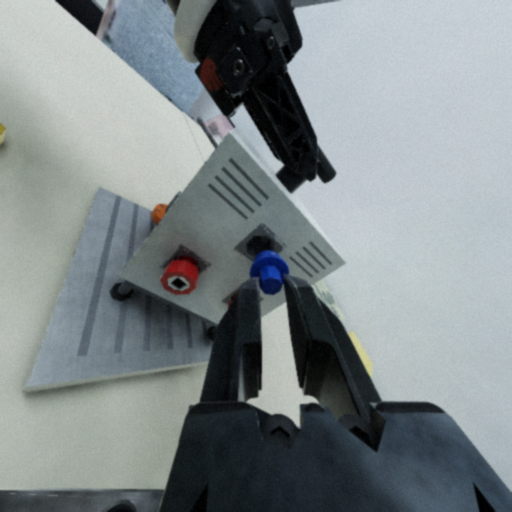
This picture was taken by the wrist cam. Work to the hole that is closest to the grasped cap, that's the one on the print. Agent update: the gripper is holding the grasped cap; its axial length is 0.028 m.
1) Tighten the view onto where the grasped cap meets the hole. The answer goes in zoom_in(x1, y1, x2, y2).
zoom_in(200, 210, 310, 320)
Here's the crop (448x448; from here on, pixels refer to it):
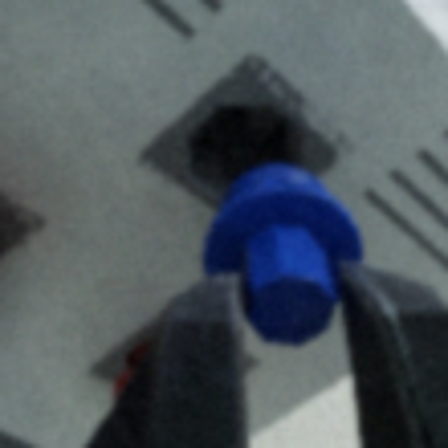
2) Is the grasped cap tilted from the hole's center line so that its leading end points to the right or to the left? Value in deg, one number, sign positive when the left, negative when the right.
-1
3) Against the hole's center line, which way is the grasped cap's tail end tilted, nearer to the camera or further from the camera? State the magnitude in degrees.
10° nearer
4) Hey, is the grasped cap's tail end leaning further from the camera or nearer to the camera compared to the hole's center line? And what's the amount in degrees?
10° nearer
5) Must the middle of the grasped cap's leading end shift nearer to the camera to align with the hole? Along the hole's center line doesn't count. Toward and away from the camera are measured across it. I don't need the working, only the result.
Yes
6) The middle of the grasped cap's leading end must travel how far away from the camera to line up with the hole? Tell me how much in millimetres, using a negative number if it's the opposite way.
-2.6
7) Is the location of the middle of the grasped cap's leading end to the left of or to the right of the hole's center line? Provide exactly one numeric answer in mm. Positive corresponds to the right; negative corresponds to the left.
+3.8
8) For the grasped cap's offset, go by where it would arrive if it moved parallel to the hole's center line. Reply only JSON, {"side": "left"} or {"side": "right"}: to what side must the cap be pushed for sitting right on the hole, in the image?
{"side": "left"}
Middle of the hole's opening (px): (243, 154)
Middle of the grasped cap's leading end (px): (274, 209)
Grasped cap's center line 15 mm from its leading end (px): (282, 258)
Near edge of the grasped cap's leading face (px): (267, 161)
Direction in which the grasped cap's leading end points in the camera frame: [-0.02, -0.45, 0.89]
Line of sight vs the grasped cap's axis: 29°
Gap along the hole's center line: 13.4 mm
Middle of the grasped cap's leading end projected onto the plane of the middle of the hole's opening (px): (266, 162)
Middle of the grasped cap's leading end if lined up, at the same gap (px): (249, 200)
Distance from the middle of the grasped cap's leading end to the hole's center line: 4.6 mm
